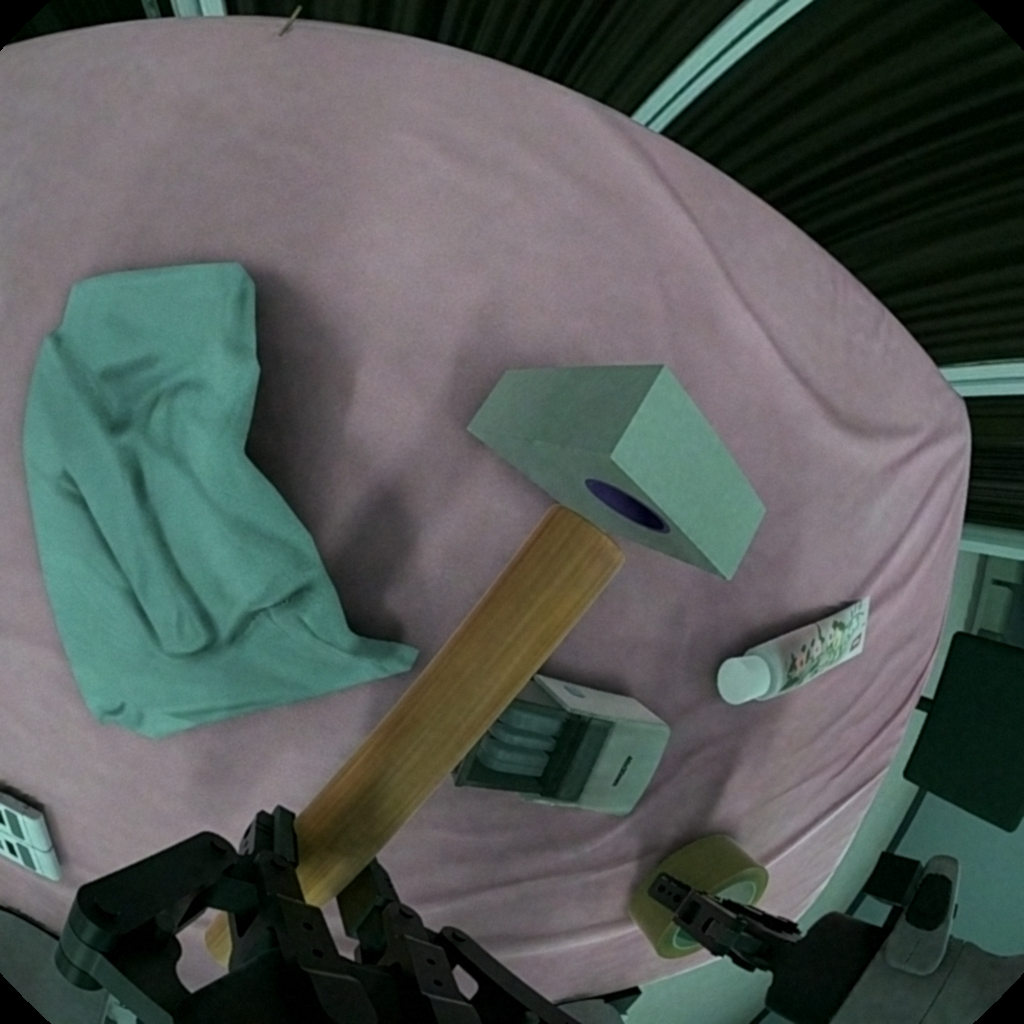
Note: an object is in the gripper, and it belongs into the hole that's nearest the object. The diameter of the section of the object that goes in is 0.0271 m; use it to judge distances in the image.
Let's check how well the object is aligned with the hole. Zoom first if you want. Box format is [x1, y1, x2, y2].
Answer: [380, 410, 820, 850]
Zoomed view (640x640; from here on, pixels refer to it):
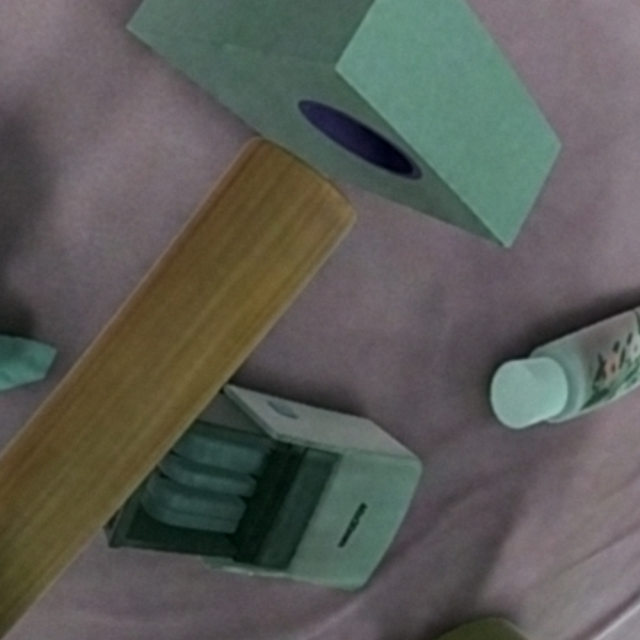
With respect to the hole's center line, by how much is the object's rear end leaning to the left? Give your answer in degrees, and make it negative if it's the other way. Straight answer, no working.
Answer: 6
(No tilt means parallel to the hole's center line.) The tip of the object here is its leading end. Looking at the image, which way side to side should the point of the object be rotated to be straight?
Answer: Left
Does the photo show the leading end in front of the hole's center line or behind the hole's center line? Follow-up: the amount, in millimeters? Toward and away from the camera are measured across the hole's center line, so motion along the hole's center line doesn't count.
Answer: 14 mm in front
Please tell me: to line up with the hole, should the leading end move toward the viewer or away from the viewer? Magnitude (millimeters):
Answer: 14 mm away
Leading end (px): [307, 174]
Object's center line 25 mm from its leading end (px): [231, 272]
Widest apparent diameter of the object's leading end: 132 px
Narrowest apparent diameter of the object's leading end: 19 px
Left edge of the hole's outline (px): [306, 108]
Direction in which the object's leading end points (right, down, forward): [0.62, -0.78, 0.07]
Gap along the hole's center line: 15 mm
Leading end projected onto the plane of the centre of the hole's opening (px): [343, 113]
